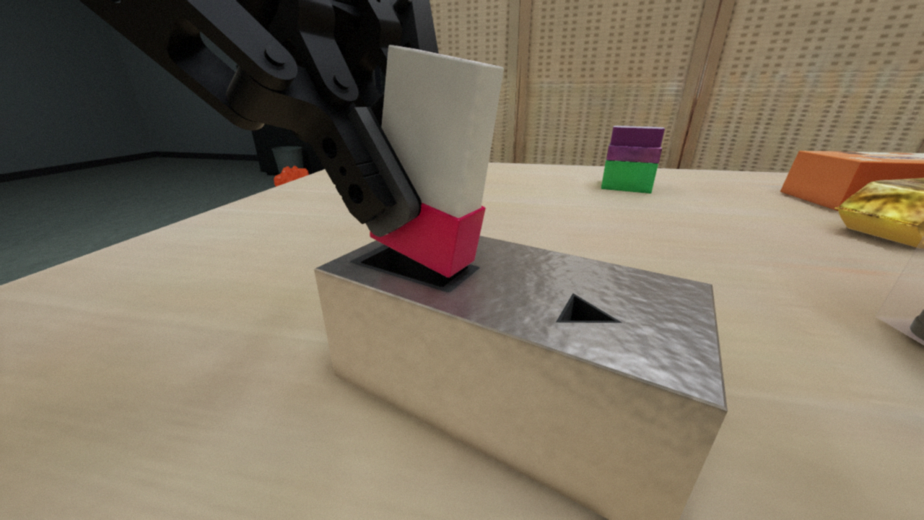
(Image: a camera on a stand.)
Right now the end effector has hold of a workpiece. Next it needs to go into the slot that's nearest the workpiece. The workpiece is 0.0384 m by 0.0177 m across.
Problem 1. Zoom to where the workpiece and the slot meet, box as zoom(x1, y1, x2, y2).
zoom(260, 0, 650, 390)
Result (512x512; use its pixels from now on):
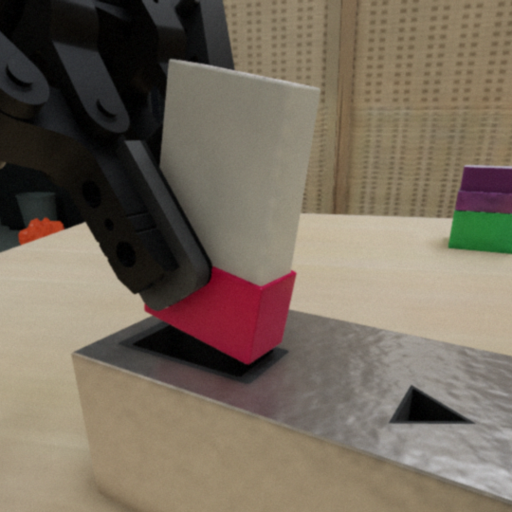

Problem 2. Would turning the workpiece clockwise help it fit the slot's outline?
No.

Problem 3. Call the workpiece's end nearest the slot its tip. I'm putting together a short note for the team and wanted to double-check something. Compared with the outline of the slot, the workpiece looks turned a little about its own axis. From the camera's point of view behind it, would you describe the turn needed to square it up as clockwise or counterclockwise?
Counterclockwise

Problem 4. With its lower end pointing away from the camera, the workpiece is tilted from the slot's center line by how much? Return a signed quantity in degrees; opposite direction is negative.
6.9

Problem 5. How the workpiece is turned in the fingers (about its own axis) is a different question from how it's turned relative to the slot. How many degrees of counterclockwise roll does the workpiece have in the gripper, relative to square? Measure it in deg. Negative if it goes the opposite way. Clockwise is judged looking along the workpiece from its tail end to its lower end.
-1.6

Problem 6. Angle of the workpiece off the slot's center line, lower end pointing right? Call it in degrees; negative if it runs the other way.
-8.4

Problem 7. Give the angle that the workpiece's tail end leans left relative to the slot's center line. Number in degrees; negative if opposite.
-8.4

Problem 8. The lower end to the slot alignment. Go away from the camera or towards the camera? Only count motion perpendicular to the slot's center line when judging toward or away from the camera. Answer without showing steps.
Away

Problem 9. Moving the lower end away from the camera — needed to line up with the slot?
Yes

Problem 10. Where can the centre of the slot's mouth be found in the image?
(202, 347)

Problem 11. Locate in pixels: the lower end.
(212, 326)

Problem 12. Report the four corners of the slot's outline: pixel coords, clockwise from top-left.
(130, 344), (172, 323), (275, 350), (239, 377)

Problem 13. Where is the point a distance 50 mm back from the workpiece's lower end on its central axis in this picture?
(234, 145)

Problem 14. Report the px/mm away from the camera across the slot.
1.4

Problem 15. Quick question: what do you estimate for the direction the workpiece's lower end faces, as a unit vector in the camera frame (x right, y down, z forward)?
[-0.16, 0.85, 0.51]

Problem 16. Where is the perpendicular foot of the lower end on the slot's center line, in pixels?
(200, 323)

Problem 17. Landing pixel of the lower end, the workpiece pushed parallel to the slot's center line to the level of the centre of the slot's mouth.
(213, 350)
